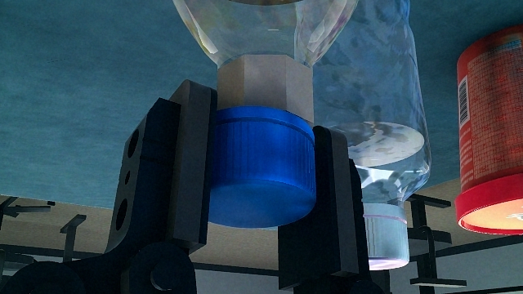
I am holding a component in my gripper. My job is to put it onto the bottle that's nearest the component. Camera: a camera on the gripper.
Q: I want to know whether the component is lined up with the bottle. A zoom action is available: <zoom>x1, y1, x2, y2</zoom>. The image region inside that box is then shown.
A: <zoom>110, 30, 360, 280</zoom>
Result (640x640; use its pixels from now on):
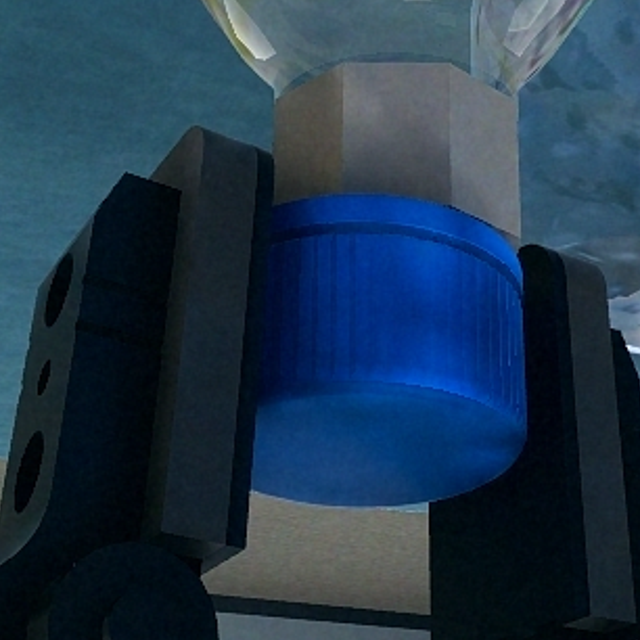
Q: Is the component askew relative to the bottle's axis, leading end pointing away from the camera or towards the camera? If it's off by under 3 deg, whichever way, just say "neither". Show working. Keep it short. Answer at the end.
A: If it were straight, the component would be seen about 68° from end-on
It's seen about 60° from end-on
Its back end leans 68 - 60 = 8° towards the camera, so its leading end points away from the camera
=> away
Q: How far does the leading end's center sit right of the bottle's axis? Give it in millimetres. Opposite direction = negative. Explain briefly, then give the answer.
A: Leading end at [361, 280], bottle at [394, 258]
Gap along the axis ≈ 2.5 mm
Pushed straight on, it lands at [361, 256]
Its miss has a component of 32.5 px left
Scale that way ≈ 10.37 px/mm
Offset = 32.5 / 10.37 = 3.1 mm
=> -3.1
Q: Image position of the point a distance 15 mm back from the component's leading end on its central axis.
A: [360, 425]
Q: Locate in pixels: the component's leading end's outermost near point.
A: [359, 191]
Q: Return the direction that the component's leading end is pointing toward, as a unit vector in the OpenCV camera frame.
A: [0.00, -0.87, 0.49]
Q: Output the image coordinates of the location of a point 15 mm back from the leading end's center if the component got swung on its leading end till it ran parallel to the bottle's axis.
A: [358, 432]
